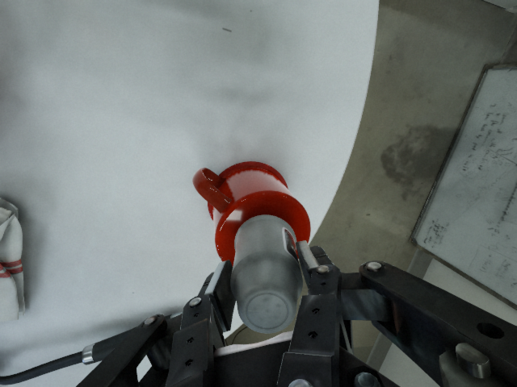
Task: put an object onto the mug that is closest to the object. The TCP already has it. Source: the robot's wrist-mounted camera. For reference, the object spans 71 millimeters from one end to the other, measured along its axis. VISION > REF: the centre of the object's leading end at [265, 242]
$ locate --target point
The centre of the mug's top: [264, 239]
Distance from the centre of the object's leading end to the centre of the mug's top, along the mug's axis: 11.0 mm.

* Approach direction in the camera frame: [-0.19, -0.35, 0.92]

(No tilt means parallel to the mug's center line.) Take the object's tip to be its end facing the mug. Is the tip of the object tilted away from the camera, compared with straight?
Yes

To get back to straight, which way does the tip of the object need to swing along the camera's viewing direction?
Toward the camera
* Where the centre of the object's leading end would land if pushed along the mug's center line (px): [262, 235]

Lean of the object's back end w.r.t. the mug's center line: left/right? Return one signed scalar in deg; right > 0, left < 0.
-9
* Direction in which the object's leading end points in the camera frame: [0.03, -0.24, 0.97]

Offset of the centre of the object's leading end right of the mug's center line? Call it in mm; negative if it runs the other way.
-0.7
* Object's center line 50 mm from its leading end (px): [265, 283]
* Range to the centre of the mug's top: 19.1 cm
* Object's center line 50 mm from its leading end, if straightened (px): [285, 292]

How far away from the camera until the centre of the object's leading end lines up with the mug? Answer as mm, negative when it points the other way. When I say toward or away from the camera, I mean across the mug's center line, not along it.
4.4

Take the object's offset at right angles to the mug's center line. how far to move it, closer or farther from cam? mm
farther, 4.4 mm
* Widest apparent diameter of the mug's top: 96 px
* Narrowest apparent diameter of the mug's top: 81 px
